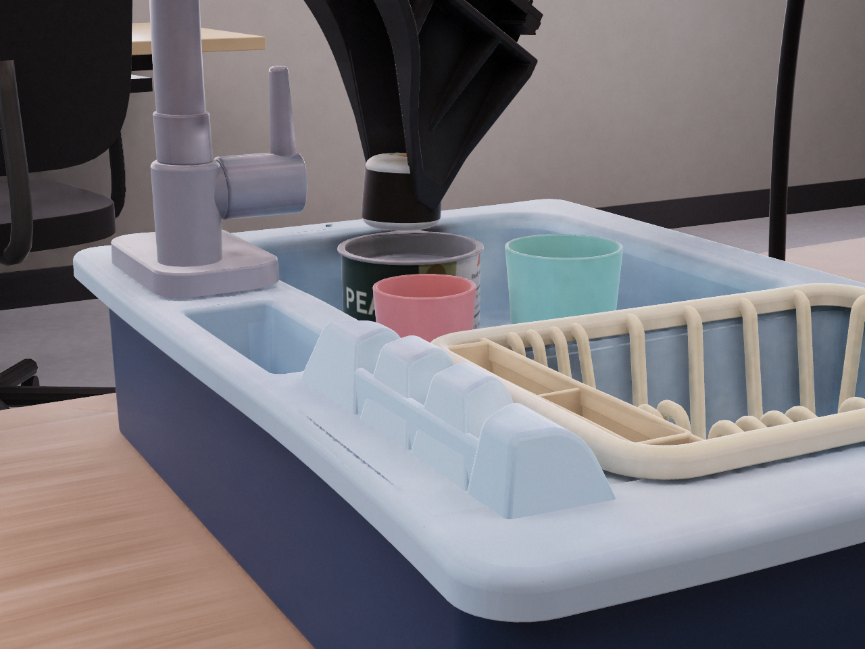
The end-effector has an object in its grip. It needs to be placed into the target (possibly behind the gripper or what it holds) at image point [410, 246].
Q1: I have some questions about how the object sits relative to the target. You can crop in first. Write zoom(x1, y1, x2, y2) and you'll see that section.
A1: zoom(270, 70, 560, 360)
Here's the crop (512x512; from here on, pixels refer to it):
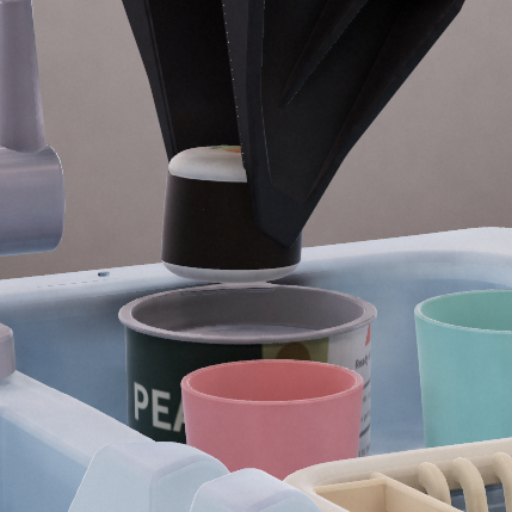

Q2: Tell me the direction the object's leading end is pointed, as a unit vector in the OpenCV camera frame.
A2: [-0.05, 0.97, 0.22]

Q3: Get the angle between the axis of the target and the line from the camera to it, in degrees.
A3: 78°

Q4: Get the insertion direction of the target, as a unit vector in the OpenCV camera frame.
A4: [0.01, 0.96, 0.27]

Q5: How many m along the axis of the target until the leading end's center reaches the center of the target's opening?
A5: 0.009 m

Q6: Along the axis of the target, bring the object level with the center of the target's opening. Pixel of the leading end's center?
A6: [230, 312]

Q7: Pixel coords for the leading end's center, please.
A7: [229, 277]

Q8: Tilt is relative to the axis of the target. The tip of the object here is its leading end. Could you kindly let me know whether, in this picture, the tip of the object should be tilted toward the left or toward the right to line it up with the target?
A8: The tip should be tilted toward the right.

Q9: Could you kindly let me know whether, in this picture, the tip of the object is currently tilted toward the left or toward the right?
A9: The tip is tilted toward the left.

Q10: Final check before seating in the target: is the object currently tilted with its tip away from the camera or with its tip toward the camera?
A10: It is tilted with its tip 3° toward the camera.

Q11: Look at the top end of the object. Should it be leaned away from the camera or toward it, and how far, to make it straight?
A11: Toward the camera, 3 degrees

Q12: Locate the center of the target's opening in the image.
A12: [247, 311]

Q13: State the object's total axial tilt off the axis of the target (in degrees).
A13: 4°
